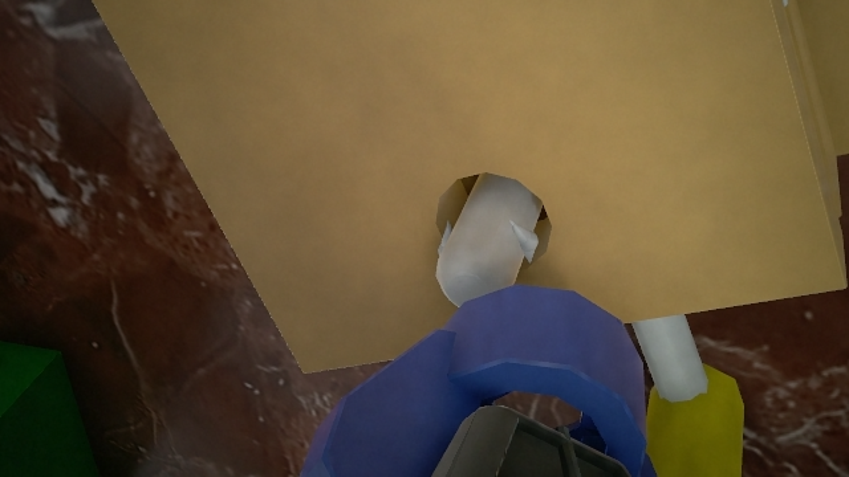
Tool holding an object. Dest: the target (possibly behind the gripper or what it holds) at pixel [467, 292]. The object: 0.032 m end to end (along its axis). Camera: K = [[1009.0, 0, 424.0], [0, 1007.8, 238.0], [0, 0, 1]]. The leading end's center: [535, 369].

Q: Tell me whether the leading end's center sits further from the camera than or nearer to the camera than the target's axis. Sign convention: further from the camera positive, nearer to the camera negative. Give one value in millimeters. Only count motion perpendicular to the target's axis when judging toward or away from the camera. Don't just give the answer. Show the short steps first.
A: Leading end at [535, 369], target at [467, 292]
Gap along the axis ≈ 11.3 mm
Pushed straight on, it lands at [554, 304]
Its miss has a component of 18.8 px nearer to the camera
Scale that way ≈ 6.96 px/mm
Offset = 18.8 / 6.96 = 2.7 mm
So: -2.7
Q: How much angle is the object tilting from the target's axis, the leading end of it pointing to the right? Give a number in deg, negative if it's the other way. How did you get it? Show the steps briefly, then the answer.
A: Leading end at [535, 369]
10 mm back along its center line: [528, 435]
If it were straight, that would be at [514, 436]
The difference has a component of 12.6 px to the right
At about 10.73 px/mm, that's 12.6 / 10.73 = 1.2 mm
Its rear end leans asin(1.2 / 10) = 7° that way, so its leading end points to the left
So: -7
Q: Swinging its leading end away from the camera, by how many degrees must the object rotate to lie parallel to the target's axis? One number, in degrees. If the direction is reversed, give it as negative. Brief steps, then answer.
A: If it were straight, the object would be seen about 42° from end-on
It's seen about 39° from end-on
Its rear end leans 42 - 39 = 3° nearer to the camera, so its leading end points further from the camera
So: -3
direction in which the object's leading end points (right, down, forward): [0.15, -0.52, 0.84]
